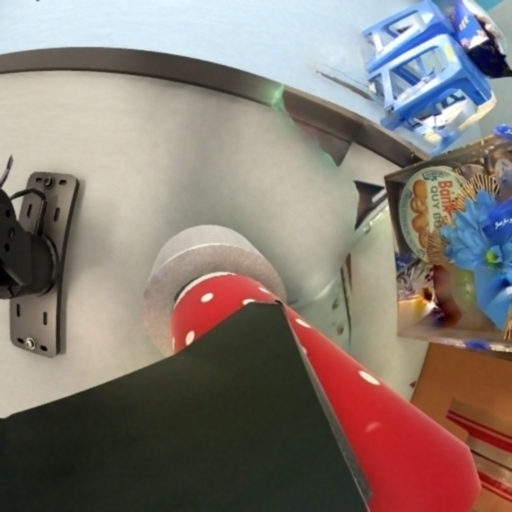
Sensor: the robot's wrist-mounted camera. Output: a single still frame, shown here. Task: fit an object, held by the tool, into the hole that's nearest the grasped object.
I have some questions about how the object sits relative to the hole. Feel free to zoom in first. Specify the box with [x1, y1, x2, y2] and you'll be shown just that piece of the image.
[90, 190, 310, 410]
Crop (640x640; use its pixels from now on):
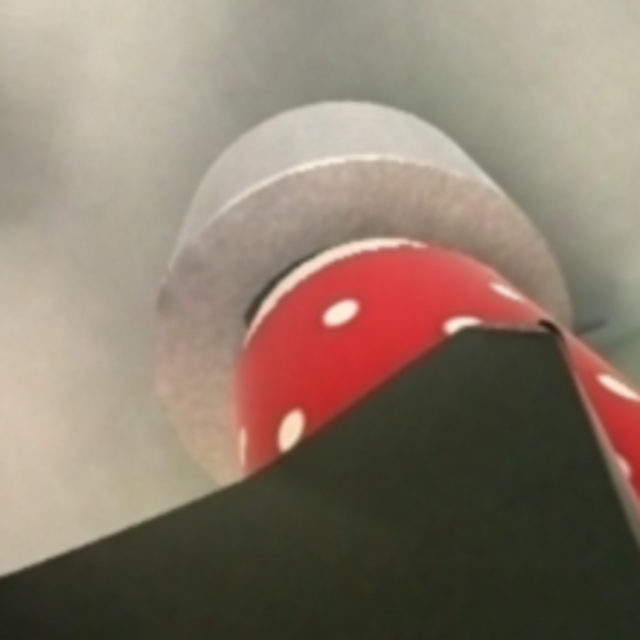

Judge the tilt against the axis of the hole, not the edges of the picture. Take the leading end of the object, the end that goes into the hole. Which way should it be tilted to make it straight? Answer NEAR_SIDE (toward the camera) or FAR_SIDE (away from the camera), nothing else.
NEAR_SIDE

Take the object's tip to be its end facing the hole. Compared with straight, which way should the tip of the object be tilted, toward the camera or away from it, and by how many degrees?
Toward the camera, 2°

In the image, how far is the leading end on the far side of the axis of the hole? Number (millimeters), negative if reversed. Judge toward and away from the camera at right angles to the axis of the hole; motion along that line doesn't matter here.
-9

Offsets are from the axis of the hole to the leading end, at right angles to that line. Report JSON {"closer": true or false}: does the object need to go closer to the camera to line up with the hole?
{"closer": false}

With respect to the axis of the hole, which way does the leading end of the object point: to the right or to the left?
Left
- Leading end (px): (375, 366)
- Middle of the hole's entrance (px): (368, 368)
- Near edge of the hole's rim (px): (338, 244)
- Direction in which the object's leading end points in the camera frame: [-0.38, -0.23, 0.90]
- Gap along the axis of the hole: 14 mm
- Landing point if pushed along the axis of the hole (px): (366, 332)
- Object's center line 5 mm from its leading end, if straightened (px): (378, 380)
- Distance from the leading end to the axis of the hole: 9 mm
